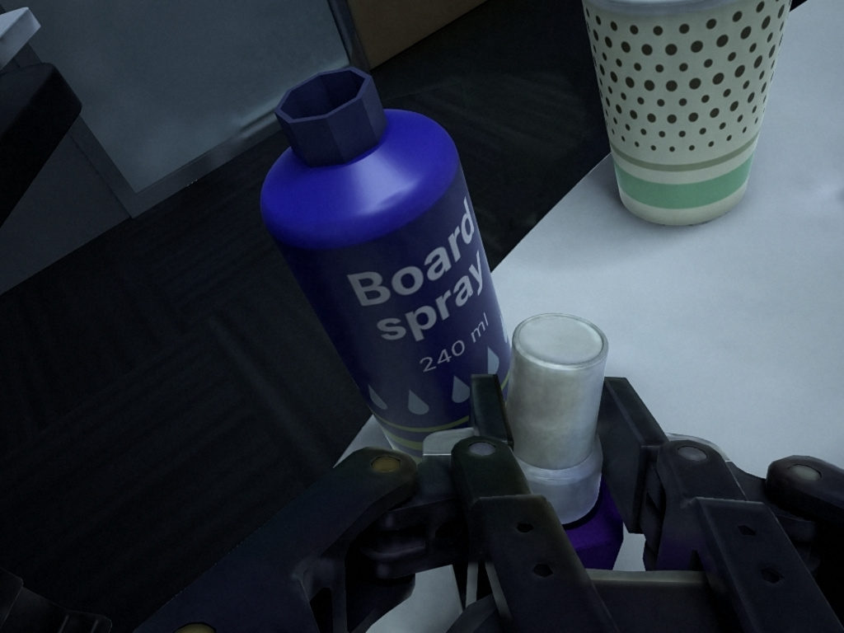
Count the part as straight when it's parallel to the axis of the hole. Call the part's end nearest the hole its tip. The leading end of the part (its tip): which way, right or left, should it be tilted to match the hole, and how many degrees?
Left, 4°

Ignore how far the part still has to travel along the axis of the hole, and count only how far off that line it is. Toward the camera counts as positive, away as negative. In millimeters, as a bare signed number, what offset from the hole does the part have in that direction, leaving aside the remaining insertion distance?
1.6

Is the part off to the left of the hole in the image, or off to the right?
It's off to the left.

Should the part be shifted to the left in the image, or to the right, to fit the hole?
It should be shifted to the right.
